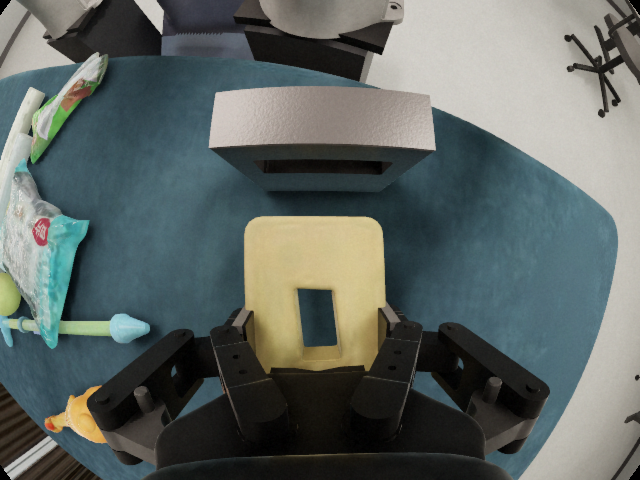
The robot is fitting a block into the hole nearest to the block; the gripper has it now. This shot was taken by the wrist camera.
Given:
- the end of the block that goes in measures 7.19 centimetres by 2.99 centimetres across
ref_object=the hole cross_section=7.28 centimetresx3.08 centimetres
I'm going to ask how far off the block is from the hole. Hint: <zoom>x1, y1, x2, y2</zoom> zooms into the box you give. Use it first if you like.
<zoom>130, 140, 470, 480</zoom>
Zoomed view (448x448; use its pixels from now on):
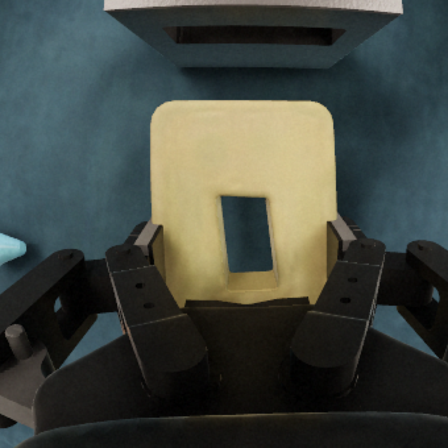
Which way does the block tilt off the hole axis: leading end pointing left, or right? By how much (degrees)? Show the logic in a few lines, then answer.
Leading end at [242, 106]
50 mm back along its center line: [241, 225]
If it were straight, that would be at [241, 222]
The difference has a component of 1.0 px right
At about 2.35 px/mm, that's 1.0 / 2.35 = 0.4 mm
Its tail end leans asin(0.4 / 50) = 0° that way
So: 0 degrees
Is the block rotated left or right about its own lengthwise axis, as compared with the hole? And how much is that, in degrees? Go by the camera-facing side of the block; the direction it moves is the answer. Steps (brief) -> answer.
Across its leading end, its midline runs from [168, 106] to [315, 106]
Matched to the hole, that would run from [169, 106] to [315, 106]
So it's rolled about 1° right
So: 1 degree right
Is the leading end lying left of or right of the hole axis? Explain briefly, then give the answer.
Leading end at [242, 106], hole at [254, 35]
Gap along the axis ≈ 30.0 mm
Pushed straight in, it lands at [243, 36]
Its miss has a component of 11.3 px left
Scale that way ≈ 2.35 px/mm
Offset = 11.3 / 2.35 = 4.8 mm
So: Left
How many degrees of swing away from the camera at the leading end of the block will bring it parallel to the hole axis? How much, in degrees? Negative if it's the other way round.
-7
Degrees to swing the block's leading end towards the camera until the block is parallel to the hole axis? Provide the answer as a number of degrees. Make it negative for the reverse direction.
7
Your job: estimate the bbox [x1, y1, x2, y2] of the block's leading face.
[160, 99, 323, 112]
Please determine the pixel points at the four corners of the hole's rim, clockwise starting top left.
[161, 26], [348, 29], [331, 46], [177, 44]
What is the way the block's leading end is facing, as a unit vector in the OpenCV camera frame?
[0.00, -0.99, 0.10]
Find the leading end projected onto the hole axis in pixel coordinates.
[253, 106]
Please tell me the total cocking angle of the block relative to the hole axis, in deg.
7
